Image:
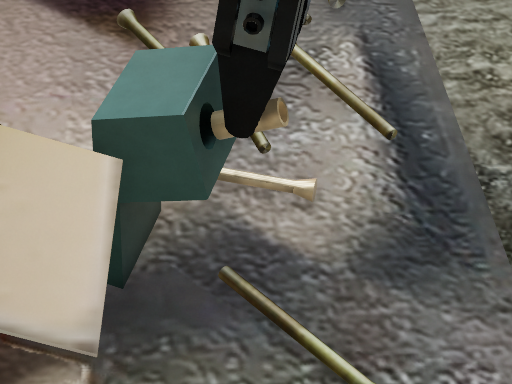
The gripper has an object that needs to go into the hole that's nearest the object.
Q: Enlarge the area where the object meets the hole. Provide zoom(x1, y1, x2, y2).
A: zoom(190, 80, 310, 200)
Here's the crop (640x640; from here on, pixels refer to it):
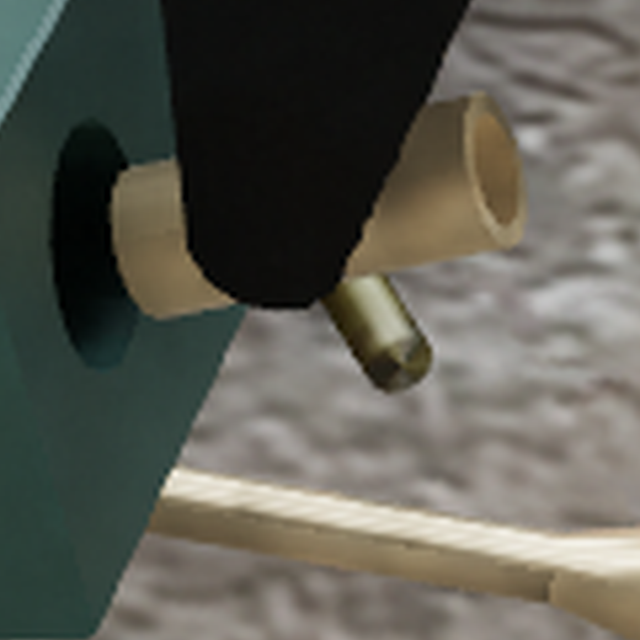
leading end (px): [145, 243]
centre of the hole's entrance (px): [97, 246]
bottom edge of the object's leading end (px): [159, 319]
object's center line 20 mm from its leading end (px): [483, 172]
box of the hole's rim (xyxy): [50, 119, 142, 371]
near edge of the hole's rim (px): [50, 248]
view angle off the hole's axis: 69.0°
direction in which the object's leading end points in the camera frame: [-0.91, 0.17, 0.38]
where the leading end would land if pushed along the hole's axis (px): [98, 245]

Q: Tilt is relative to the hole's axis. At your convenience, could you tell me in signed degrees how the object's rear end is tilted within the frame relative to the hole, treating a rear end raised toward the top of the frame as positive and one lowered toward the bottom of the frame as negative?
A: +8.0°
